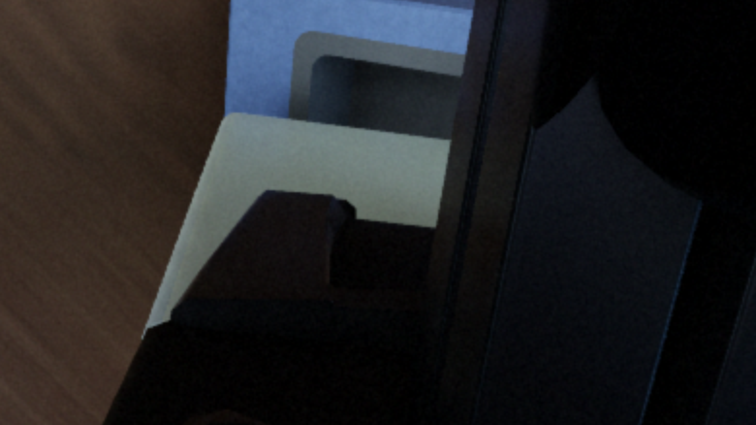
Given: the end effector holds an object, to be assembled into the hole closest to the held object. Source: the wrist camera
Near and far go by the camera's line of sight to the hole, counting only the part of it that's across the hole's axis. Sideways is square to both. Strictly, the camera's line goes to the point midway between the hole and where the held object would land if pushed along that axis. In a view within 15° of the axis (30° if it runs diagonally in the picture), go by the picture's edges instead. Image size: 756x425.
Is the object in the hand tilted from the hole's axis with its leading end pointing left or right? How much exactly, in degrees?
11° left
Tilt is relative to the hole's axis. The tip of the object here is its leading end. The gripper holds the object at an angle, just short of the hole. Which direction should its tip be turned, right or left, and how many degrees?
Right, 11 degrees
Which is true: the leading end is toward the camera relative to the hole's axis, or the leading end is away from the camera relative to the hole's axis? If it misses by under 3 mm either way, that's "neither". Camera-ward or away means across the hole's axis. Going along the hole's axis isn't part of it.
away
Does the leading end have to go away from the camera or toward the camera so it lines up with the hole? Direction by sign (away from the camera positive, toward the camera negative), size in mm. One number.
-10
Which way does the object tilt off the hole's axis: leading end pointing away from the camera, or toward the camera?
away
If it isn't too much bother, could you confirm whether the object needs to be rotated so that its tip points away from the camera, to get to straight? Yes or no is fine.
No
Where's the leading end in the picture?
(328, 243)
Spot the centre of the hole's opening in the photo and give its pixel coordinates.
(428, 208)
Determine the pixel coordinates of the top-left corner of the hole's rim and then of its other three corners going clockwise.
(313, 52), (599, 99), (539, 360), (290, 295)
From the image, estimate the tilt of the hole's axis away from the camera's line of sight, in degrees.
26
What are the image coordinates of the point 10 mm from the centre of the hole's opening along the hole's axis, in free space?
(415, 238)
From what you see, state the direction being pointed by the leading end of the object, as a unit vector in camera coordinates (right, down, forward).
[0.08, -0.25, 0.96]
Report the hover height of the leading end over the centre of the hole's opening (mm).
6
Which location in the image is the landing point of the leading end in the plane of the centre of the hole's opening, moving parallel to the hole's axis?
(339, 226)
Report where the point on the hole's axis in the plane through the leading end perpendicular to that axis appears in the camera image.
(421, 224)
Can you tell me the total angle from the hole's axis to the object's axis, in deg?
15
